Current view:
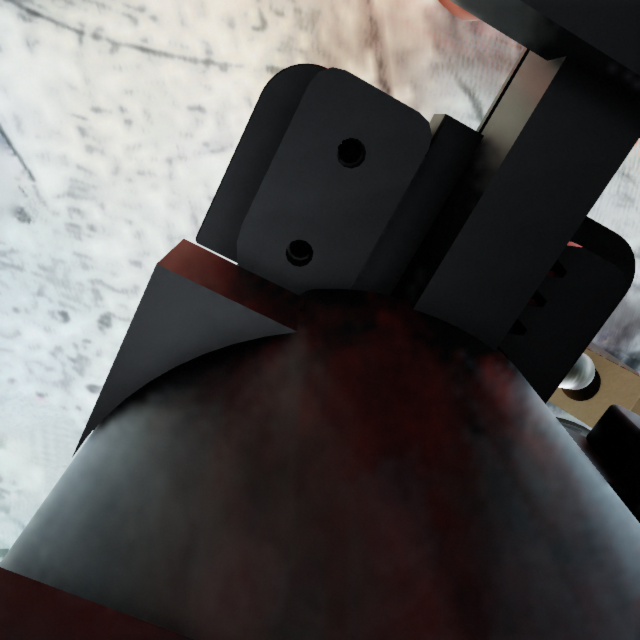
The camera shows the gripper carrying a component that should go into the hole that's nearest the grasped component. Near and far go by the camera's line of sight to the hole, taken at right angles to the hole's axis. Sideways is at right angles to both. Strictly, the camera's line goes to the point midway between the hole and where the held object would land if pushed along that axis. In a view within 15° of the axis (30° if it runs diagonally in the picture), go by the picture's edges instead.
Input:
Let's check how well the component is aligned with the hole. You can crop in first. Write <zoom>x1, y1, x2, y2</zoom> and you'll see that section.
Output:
<zoom>520, 330, 640, 450</zoom>
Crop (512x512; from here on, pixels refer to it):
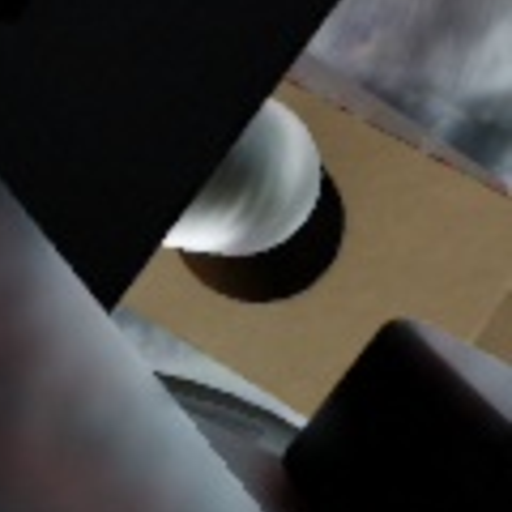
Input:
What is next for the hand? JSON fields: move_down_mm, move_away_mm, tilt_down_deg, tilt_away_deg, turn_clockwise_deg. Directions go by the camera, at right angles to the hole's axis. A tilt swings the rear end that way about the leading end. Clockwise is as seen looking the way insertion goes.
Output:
{"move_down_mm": 4.4, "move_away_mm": 2.8, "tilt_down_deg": -4, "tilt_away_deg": 6, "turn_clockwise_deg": 0}
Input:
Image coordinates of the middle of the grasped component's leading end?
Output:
(232, 172)
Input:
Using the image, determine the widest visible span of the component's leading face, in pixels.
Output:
175 px
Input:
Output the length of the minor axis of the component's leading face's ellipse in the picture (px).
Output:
163 px
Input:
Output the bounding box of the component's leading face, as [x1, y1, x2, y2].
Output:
[147, 90, 322, 254]
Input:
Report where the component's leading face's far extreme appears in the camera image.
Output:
(155, 135)
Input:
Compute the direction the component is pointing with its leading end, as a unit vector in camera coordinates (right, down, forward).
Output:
[0.64, 0.14, 0.76]
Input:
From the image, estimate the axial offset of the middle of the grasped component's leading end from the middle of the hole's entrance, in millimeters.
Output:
21.9 mm
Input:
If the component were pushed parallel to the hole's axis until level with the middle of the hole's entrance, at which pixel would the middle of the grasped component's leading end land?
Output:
(289, 200)
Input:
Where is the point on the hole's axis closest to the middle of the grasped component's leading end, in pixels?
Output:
(197, 192)
